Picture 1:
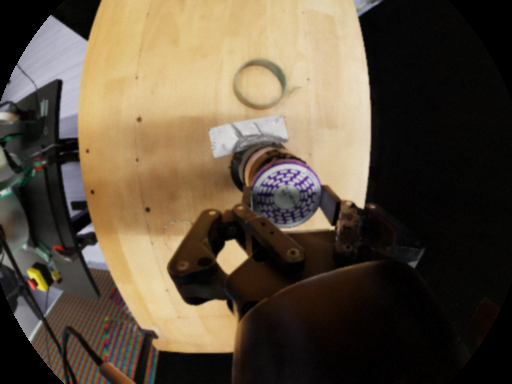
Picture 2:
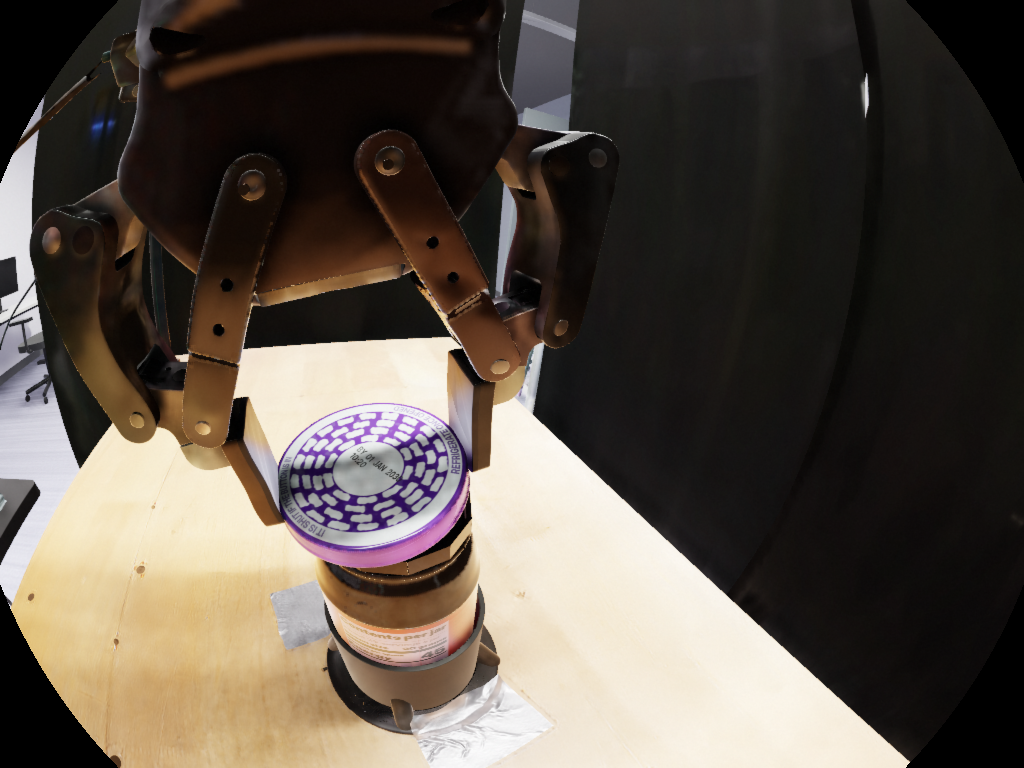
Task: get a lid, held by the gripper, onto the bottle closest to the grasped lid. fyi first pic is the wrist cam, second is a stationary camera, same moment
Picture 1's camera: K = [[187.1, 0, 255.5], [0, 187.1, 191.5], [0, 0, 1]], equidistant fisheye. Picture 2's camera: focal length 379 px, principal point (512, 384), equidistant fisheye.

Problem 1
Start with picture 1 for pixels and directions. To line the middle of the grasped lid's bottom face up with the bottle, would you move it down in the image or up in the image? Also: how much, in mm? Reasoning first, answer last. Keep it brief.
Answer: Leading end at (285, 194), bottle at (288, 186)
Gap along the axis ≈ 13.2 mm
Pushed straight on, it lands at (281, 190)
Its miss has a component of 3.6 px down in the image
Scale that way ≈ 0.98 px/mm
Offset = 3.6 / 0.98 = 3.7 mm
Answer: up, 3.7 mm
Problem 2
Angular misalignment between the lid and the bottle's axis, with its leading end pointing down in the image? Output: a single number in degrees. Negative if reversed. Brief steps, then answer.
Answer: Leading end at (285, 194)
10 mm back along its center line: (287, 198)
If it were straight, that would be at (289, 197)
The difference has a component of 1.7 px down in the image
At about 1.09 px/mm, that's 1.7 / 1.09 = 1.6 mm
Its back end leans asin(1.6 / 10) = 9° that way, so its leading end points up in the image
Answer: -9
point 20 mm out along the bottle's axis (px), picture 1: (295, 191)
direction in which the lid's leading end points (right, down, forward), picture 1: [-0.02, -0.41, 0.91]
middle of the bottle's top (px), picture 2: (392, 500)
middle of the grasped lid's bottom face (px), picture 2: (372, 481)
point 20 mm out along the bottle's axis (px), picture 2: (389, 456)
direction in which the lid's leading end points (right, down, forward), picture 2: [-0.06, 0.82, 0.57]
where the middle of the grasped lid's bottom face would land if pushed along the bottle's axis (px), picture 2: (375, 509)
